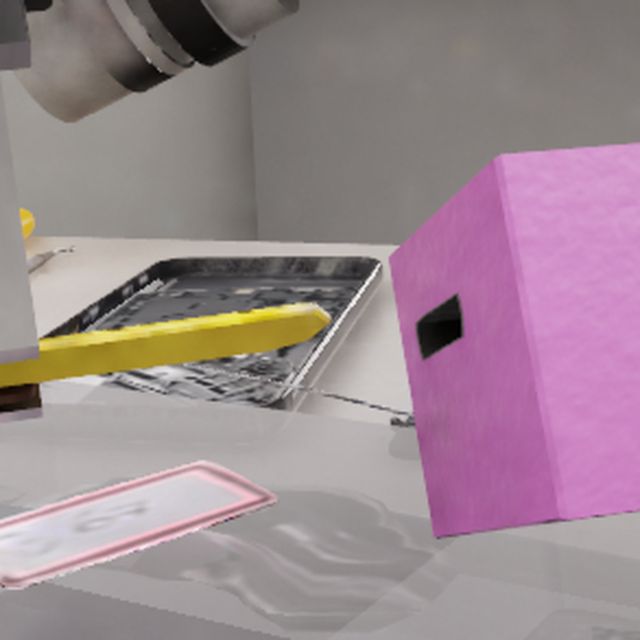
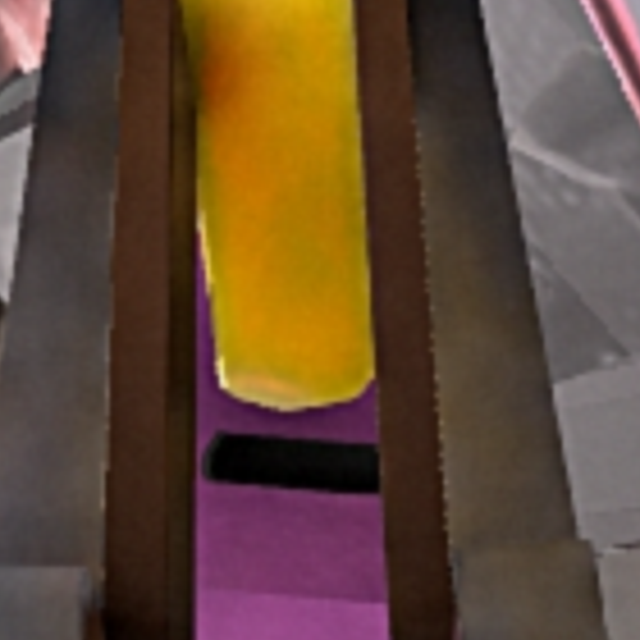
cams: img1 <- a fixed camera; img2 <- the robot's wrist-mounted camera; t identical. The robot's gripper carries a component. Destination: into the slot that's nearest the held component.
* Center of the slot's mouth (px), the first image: [438, 328]
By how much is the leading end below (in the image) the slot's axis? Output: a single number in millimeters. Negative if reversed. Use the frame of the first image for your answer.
-2
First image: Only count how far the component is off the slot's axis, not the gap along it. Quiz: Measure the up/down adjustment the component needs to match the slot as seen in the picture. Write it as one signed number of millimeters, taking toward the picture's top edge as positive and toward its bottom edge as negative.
-2 mm
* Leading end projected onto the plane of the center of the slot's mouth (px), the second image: [314, 489]
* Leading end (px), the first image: [328, 321]
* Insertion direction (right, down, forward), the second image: [0.08, 0.76, 0.65]
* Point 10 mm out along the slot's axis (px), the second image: [295, 395]
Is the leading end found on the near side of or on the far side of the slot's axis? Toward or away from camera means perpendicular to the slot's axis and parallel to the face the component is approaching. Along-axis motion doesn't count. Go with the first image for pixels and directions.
Far side
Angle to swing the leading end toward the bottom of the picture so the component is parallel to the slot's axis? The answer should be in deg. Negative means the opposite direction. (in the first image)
0.9
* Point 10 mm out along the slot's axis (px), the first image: [351, 337]
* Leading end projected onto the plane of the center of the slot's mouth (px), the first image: [433, 310]
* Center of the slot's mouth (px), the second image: [305, 464]
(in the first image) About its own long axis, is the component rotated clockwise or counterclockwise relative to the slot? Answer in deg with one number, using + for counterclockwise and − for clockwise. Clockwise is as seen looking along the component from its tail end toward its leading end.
8.0
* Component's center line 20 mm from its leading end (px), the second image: [284, 241]
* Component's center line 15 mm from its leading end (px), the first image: [194, 337]
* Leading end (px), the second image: [303, 406]
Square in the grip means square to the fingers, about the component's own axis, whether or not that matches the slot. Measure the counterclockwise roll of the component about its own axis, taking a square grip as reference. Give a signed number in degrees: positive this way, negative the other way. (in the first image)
-1.7
